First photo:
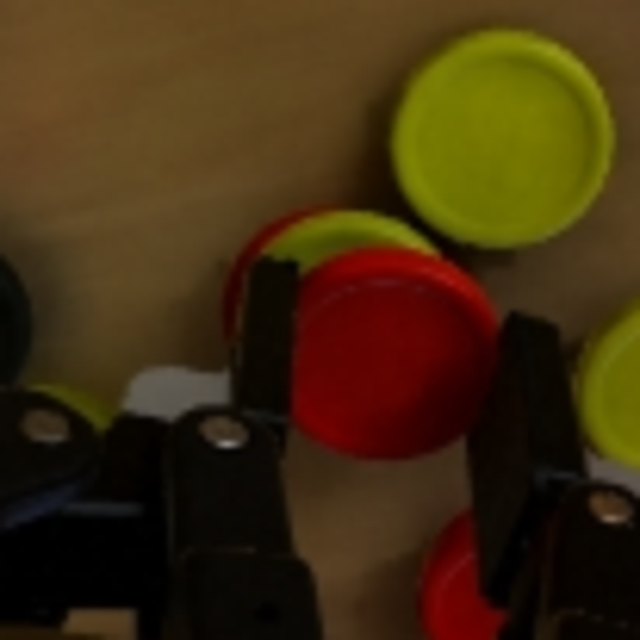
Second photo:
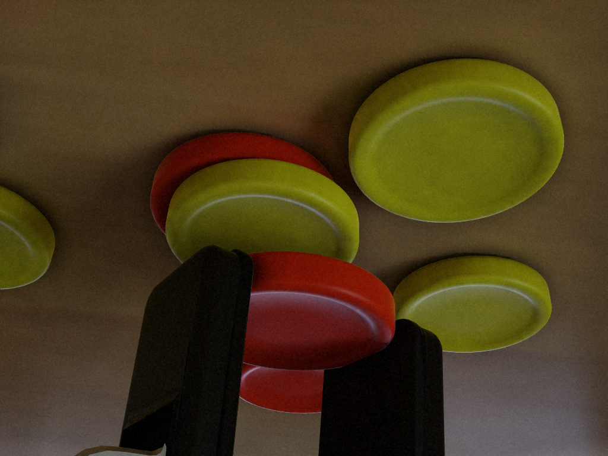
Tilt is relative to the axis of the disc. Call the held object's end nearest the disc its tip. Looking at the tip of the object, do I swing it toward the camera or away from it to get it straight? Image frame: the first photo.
Away

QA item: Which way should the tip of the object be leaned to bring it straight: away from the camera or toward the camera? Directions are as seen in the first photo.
The tip should be leaned 4° away from the camera.

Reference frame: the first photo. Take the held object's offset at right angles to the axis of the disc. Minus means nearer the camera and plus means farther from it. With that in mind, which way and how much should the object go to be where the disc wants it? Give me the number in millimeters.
+2.1 mm

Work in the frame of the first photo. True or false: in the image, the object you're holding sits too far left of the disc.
False

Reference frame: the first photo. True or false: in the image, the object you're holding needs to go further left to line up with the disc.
True
